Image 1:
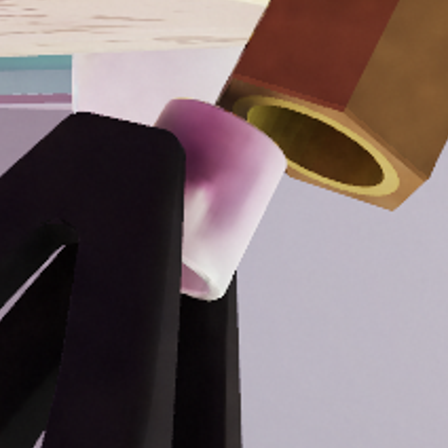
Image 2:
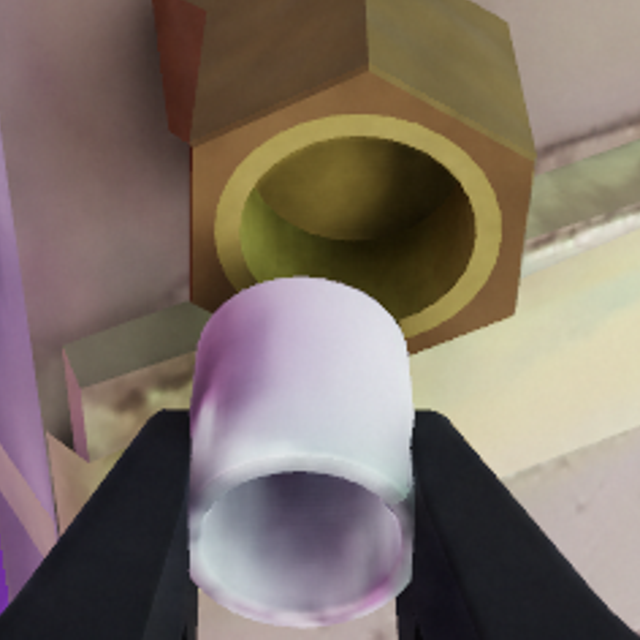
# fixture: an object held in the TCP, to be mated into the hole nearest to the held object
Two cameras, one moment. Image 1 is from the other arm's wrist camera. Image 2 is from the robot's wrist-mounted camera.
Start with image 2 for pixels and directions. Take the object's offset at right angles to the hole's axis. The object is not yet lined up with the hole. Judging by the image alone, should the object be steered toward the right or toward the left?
Toward the right

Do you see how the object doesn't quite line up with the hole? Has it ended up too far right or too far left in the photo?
It's ended up too far left.

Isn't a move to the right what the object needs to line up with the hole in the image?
Yes

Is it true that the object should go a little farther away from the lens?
No
